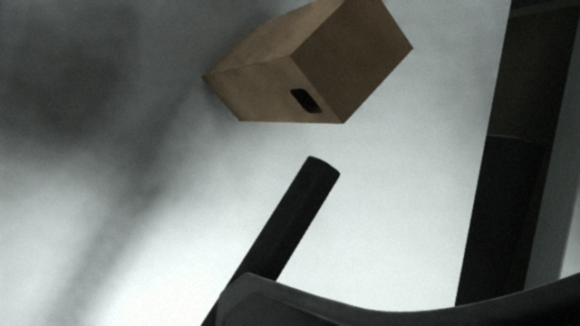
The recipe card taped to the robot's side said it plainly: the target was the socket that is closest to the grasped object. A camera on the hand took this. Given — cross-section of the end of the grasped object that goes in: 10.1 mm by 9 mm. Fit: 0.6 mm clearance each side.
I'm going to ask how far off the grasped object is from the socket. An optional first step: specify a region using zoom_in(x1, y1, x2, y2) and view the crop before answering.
zoom_in(210, 0, 460, 250)
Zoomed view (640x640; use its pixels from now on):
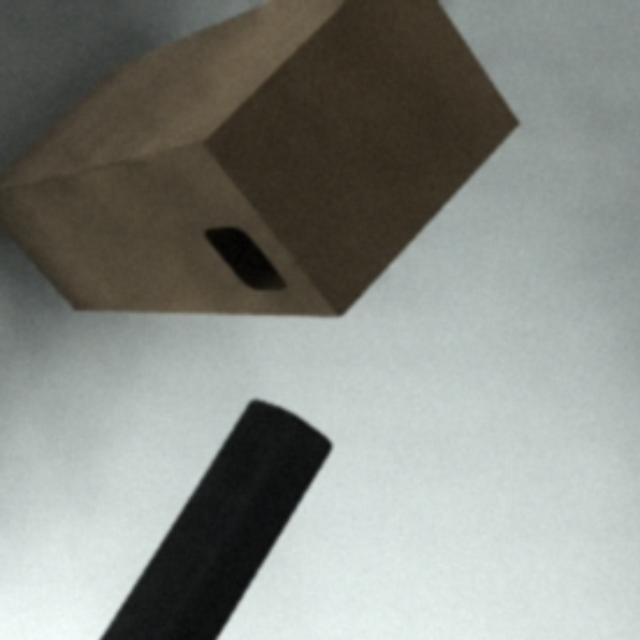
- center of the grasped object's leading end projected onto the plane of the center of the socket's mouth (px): (351, 356)
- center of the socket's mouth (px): (245, 259)
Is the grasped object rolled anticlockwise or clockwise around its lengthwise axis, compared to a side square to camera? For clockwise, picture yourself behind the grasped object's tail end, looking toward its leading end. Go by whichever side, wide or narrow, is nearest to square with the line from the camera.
clockwise
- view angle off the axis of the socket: 69°
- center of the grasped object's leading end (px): (294, 419)
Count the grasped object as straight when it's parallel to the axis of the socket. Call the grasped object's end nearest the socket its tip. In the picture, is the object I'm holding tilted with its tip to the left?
Yes
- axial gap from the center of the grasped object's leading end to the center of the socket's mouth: 10.9 mm
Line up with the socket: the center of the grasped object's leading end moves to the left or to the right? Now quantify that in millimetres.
17.7 mm left
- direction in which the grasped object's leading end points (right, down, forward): [0.53, -0.84, 0.09]
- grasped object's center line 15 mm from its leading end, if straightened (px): (212, 509)
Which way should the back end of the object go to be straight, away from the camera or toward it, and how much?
Toward the camera, 10 degrees.
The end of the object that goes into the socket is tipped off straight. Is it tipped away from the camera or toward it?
toward
